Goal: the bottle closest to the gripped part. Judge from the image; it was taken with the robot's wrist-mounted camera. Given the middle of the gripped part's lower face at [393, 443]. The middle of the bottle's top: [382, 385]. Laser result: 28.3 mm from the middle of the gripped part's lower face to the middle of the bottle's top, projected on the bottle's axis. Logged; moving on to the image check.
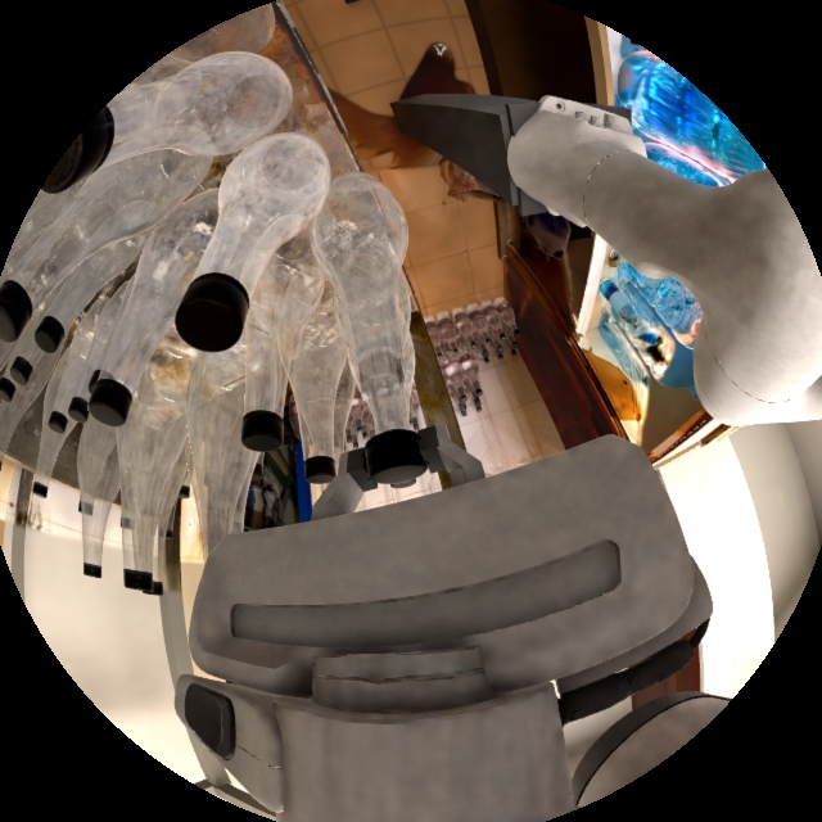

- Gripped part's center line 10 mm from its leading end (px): [396, 460]
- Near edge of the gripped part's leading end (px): [390, 430]
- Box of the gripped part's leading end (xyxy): [364, 429, 421, 455]
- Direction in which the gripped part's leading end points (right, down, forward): [-0.19, -0.85, 0.50]
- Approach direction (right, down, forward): [-0.19, -0.85, 0.49]
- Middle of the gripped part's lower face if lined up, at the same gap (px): [391, 433]
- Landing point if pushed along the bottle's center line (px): [384, 397]
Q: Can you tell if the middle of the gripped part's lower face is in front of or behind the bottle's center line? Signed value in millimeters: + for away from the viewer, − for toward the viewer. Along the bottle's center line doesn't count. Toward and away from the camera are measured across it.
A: 11.9
